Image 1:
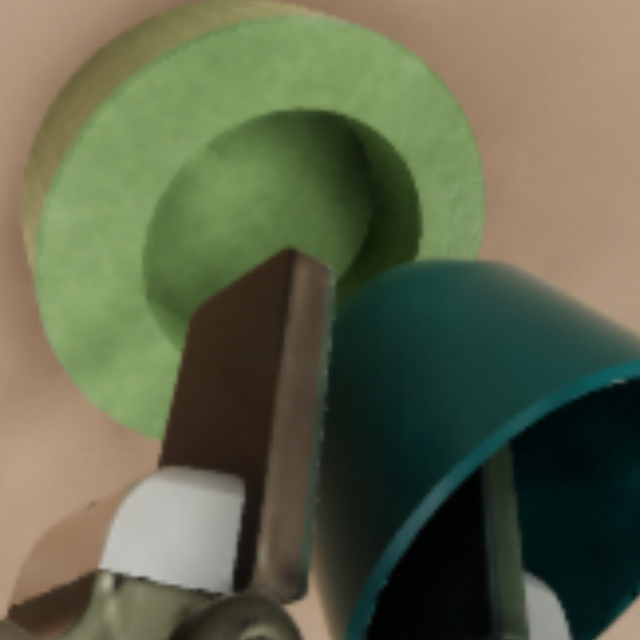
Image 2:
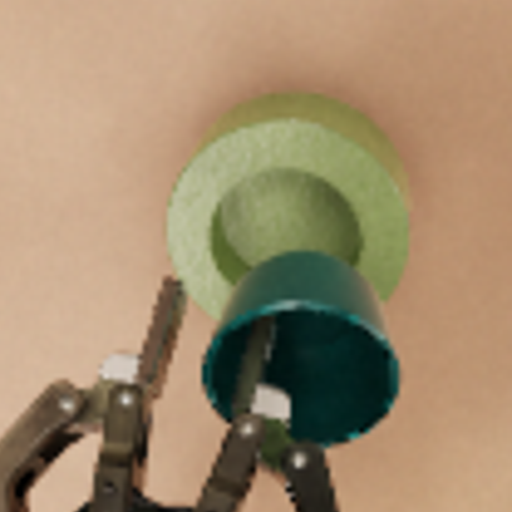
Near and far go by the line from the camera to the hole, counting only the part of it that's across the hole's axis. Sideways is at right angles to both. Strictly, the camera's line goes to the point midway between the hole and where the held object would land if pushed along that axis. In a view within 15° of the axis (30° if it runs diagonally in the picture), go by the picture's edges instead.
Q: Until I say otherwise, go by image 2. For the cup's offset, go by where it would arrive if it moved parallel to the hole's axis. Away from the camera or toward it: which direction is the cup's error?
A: Away from the camera.
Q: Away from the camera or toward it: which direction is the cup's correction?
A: Toward the camera.
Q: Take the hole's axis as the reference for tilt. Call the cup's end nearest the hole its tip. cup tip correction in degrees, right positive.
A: 5
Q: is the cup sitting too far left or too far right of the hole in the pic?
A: too far right
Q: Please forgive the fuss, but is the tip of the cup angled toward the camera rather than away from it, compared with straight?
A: Yes
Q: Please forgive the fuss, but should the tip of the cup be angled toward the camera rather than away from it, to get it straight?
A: No
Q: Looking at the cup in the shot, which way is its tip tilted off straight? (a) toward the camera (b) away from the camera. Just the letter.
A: a
